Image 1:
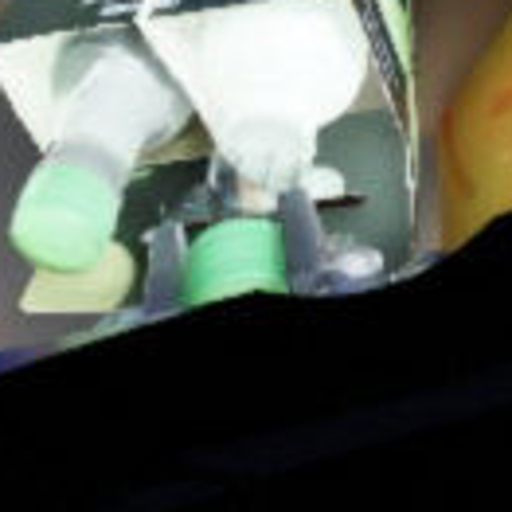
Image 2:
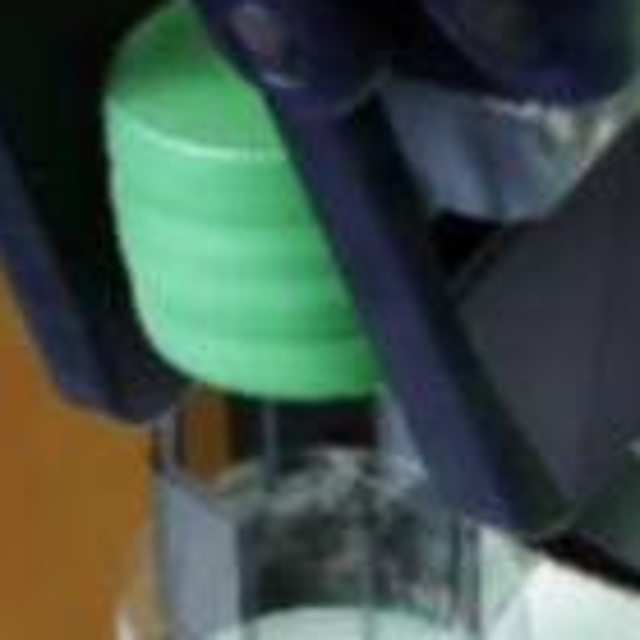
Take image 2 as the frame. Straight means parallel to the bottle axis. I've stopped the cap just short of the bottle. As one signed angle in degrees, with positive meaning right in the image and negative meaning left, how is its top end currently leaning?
-6°
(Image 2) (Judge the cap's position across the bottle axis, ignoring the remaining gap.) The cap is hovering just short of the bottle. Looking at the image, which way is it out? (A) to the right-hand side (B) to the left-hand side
A
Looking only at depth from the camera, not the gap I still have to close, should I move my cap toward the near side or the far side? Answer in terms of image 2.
Toward the near side.
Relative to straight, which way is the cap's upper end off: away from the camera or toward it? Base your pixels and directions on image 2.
Its upper end is off away from the camera.
